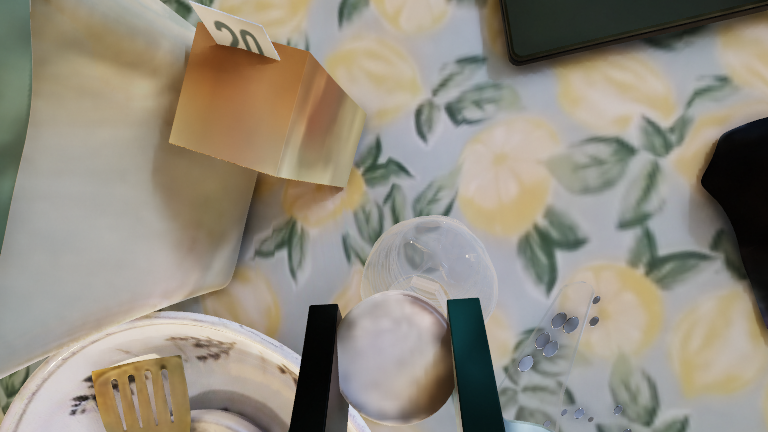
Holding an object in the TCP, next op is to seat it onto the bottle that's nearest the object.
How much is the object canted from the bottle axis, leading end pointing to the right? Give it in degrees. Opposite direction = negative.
-1.3
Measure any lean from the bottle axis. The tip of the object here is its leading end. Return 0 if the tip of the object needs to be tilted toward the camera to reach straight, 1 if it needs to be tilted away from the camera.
0
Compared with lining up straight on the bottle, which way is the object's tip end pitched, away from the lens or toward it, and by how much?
Away from the lens, 9.4°
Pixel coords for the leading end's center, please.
(398, 347)
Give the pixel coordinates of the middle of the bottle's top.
(415, 317)
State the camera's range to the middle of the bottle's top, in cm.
13.4 cm
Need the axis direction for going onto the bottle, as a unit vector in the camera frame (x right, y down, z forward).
[0.16, -0.02, 0.99]
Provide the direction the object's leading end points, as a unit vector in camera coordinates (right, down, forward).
[0.09, 0.12, 0.99]
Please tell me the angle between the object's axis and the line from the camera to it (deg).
11.2°
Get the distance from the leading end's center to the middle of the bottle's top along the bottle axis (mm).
29.2 mm
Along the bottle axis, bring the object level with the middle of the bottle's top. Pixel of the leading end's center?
(409, 315)
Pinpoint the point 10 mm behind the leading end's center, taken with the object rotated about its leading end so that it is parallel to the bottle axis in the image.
(392, 362)
